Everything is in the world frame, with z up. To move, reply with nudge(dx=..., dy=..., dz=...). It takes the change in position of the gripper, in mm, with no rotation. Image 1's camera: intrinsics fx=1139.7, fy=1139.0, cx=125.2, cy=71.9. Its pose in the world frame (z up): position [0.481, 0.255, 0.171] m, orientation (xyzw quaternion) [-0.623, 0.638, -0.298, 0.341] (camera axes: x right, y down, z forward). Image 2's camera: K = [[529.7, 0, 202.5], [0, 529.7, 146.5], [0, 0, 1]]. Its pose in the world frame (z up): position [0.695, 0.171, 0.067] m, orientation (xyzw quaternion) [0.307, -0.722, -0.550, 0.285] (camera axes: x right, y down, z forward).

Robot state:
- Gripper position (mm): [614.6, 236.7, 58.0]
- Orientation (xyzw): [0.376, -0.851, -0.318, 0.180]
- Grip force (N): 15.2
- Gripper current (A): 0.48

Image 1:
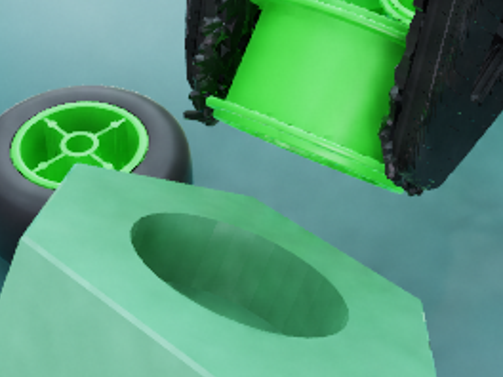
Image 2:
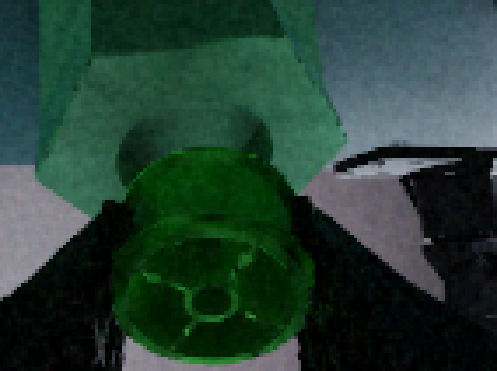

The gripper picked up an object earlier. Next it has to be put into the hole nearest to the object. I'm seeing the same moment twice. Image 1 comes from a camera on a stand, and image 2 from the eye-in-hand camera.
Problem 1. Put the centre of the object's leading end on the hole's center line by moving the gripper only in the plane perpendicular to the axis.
nudge(dx=-3.0, dy=3.1, dz=2.6)
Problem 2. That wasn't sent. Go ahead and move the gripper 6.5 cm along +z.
nudge(dx=0.0, dy=0.0, dz=65.0)
